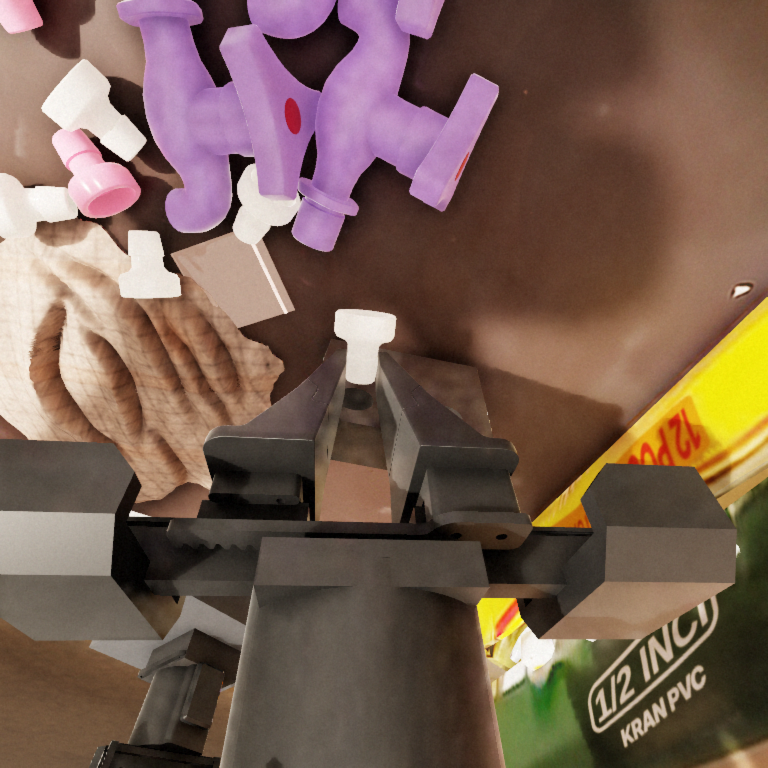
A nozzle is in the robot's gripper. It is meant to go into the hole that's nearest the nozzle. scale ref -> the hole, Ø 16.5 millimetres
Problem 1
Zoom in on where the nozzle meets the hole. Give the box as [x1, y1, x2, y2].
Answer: [280, 290, 430, 440]
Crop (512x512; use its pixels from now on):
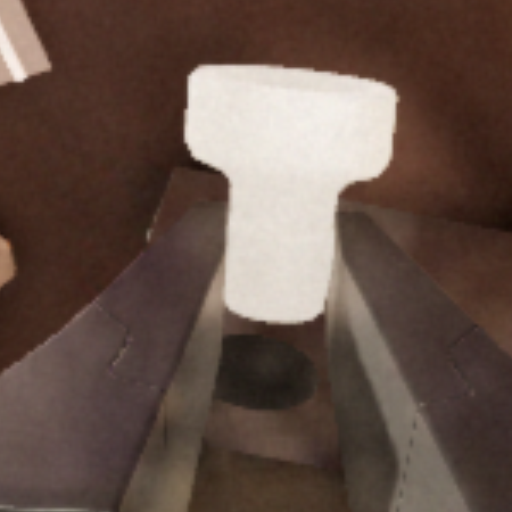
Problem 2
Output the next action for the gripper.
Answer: Swing the nozzle's rear end 5° right and 17° closer to the camera, pivoting on its leading end. Shift the nozzle 0.1 cm left. Then push it straight in.
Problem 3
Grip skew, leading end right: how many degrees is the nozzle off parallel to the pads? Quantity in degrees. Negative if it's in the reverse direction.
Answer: -1
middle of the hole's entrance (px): (255, 370)
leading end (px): (273, 309)
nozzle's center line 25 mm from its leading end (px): (292, 107)
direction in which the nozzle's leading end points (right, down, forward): [-0.10, 0.96, 0.27]
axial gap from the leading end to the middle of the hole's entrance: 0.9 cm
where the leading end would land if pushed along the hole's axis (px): (261, 371)
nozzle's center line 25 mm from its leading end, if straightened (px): (307, 127)
